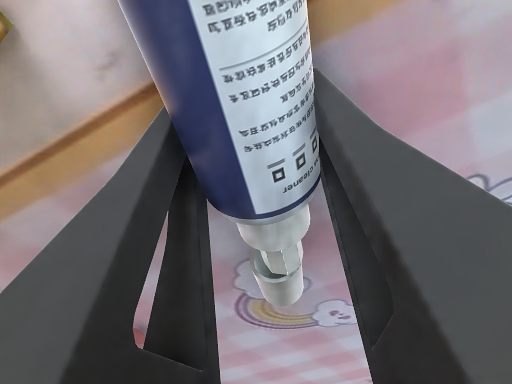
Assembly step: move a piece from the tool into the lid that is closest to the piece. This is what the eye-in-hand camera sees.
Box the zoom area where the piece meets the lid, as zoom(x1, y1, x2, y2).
zoom(180, 160, 340, 320)
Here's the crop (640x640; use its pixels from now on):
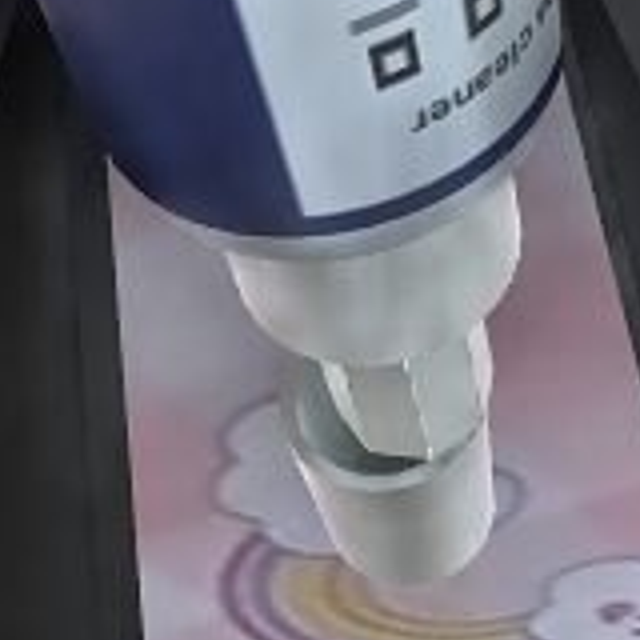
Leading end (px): (414, 389)
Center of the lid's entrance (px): (381, 396)
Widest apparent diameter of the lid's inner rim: 173 px
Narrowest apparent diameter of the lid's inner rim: 150 px
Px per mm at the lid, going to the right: 11.2
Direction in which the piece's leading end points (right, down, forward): [0.19, 0.65, 0.73]
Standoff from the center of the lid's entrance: 2.9 mm
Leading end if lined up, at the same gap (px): (377, 380)
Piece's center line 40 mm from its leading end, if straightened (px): (346, 85)
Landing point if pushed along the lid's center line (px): (418, 405)

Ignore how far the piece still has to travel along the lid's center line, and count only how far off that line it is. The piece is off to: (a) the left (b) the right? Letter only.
b

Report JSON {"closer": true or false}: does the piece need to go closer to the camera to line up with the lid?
{"closer": false}
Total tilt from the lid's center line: 2°
